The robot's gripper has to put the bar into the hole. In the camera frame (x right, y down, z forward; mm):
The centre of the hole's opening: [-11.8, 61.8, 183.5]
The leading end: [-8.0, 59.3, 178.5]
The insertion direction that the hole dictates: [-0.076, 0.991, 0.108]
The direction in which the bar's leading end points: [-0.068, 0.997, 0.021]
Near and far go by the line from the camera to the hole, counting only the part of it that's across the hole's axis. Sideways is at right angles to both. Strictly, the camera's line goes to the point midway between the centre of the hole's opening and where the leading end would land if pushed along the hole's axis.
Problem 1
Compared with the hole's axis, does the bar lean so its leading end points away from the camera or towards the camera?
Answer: Towards
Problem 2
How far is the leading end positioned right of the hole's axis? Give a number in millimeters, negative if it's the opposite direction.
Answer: +3.5
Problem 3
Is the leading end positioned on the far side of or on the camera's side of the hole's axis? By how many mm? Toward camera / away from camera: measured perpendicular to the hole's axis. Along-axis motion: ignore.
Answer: Camera's side, 4.8 mm
